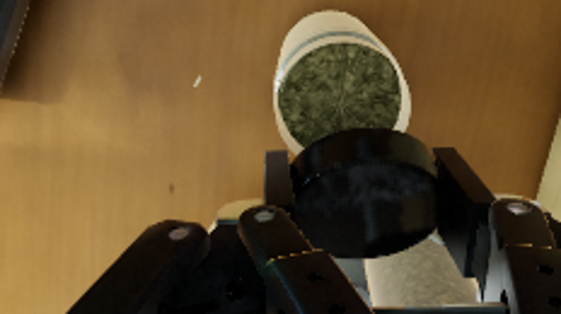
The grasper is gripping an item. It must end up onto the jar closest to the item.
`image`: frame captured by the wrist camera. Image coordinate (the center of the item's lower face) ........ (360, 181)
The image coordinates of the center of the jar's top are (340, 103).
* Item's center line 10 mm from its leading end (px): (365, 208)
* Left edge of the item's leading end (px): (287, 195)
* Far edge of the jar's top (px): (355, 158)
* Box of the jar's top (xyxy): [281, 43, 400, 159]
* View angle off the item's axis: 50°
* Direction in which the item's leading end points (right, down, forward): [-0.02, -0.70, 0.72]
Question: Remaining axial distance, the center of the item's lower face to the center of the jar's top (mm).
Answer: Hard to tell when looking along the axis: about 0 to 15 mm. A look from the side would help.
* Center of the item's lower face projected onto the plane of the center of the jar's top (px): (357, 167)
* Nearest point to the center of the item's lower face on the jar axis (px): (343, 113)
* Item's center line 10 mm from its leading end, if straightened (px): (364, 195)
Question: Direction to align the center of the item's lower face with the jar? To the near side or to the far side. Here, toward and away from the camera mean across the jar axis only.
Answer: Near side
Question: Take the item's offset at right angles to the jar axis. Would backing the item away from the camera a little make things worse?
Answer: Yes
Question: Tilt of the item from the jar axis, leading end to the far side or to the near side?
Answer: Near side
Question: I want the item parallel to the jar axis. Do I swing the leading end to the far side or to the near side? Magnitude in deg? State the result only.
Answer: Far side, 27°
